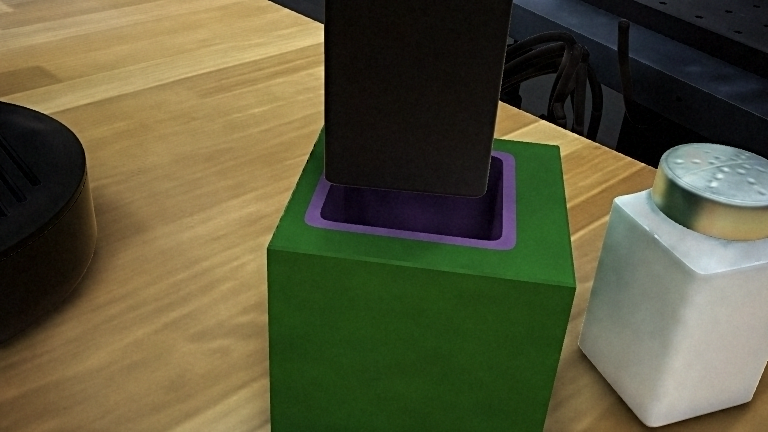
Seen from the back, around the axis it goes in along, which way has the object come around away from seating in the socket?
Counterclockwise
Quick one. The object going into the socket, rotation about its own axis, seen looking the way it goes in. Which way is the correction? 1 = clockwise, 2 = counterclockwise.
1
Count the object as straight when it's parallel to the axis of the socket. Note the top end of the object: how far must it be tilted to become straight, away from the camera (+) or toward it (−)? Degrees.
4°
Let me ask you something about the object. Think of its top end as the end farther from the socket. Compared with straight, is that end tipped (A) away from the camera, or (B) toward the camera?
B
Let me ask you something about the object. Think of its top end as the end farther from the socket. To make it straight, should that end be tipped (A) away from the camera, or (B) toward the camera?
A
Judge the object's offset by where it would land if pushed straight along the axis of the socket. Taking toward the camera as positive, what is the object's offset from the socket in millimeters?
-0.9 mm
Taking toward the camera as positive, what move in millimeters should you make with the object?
0.9 mm
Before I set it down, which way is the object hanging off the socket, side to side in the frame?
Left
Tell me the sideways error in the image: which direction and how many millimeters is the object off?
Left, 2.5 mm
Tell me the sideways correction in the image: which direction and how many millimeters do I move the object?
Right, 2.5 mm
